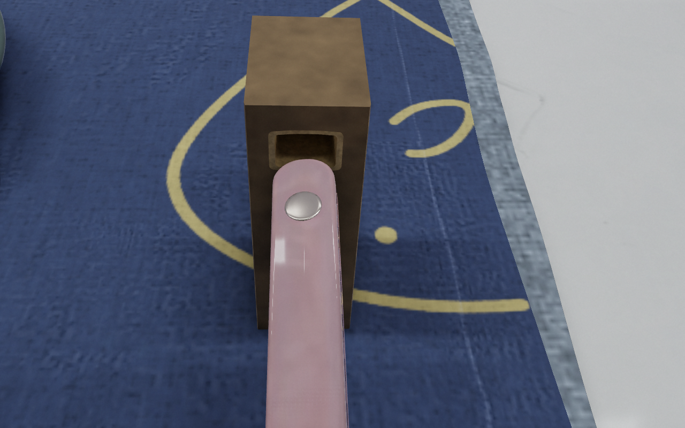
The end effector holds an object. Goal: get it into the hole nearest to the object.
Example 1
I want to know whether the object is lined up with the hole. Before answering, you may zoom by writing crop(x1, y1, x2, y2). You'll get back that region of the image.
crop(140, 60, 450, 370)
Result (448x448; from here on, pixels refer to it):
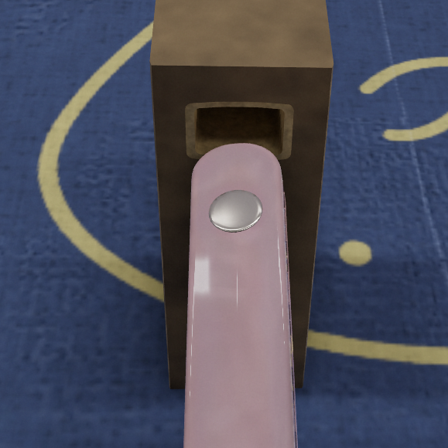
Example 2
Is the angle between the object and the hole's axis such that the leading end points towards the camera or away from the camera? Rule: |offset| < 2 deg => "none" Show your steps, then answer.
If it were straight, the object would be seen about 41° from end-on
It's seen about 49° from end-on
Its back end leans 49 - 41 = 8° away from the camera, so its leading end points towards the camera
Answer: towards
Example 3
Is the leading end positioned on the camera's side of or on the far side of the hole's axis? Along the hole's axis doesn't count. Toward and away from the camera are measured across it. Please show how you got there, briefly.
Leading end at (238, 159), hole at (239, 132)
Gap along the axis ≈ 7.8 mm
Pushed straight in, it lands at (238, 122)
Its miss has a component of 9.7 px towards the camera
Scale that way ≈ 5.71 px/mm
Offset = 9.7 / 5.71 = 1.7 mm
Answer: camera's side
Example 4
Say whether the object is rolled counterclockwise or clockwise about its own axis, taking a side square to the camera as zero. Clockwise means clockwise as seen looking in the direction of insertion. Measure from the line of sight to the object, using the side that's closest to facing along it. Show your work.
Across its leading end, its midline runs from (207, 162) to (270, 157)
Square to the camera, that would run from (207, 160) to (270, 159)
So it's rolled about 7° counterclockwise
Answer: counterclockwise
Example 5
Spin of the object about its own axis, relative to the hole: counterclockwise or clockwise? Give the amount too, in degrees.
counterclockwise, 8 deg
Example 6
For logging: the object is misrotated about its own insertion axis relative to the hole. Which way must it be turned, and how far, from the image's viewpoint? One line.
clockwise 8 degrees
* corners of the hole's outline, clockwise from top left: (194, 106), (284, 107), (282, 156), (195, 155)
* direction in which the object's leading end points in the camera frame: [-0.04, -0.79, 0.61]
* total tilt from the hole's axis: 8 deg
